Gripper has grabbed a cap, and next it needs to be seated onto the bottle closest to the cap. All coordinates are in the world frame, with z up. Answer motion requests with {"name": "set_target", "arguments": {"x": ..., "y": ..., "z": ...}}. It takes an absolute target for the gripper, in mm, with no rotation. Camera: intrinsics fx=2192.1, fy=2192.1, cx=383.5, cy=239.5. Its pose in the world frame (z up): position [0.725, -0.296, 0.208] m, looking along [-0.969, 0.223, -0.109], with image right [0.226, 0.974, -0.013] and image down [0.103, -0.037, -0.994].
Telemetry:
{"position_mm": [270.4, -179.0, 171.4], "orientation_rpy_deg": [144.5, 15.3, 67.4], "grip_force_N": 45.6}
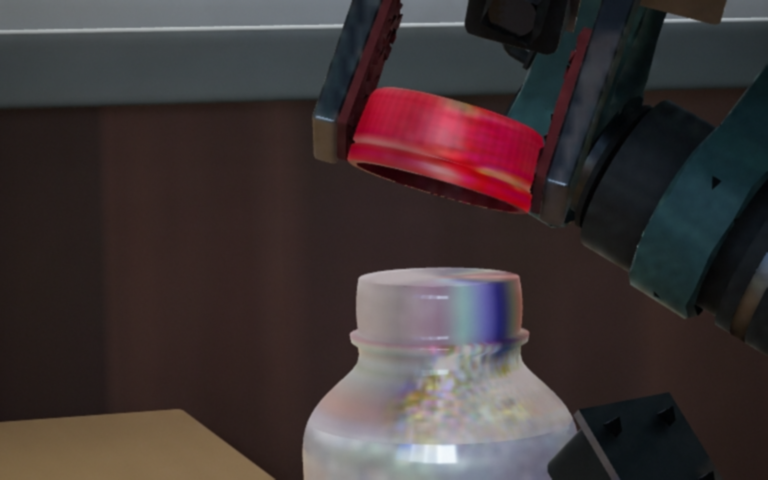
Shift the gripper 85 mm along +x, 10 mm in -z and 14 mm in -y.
{"name": "set_target", "arguments": {"x": 355.4, "y": -193.0, "z": 161.4}}
